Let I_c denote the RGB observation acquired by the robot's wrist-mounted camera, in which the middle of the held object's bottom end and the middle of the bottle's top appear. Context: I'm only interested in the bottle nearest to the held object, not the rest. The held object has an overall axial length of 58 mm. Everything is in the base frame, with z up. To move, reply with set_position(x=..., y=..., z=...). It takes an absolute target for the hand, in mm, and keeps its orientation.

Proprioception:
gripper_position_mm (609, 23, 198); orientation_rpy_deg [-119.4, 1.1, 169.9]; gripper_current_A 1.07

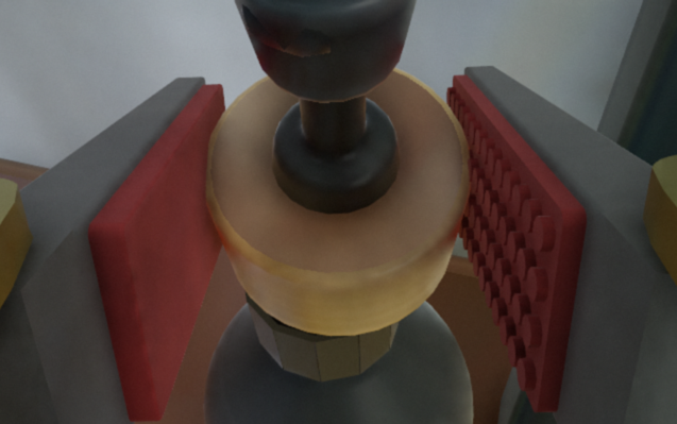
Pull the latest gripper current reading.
1.07 A
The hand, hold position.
set_position(x=609, y=23, z=198)
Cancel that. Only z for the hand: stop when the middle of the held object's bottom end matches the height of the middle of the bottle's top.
set_position(x=609, y=23, z=179)
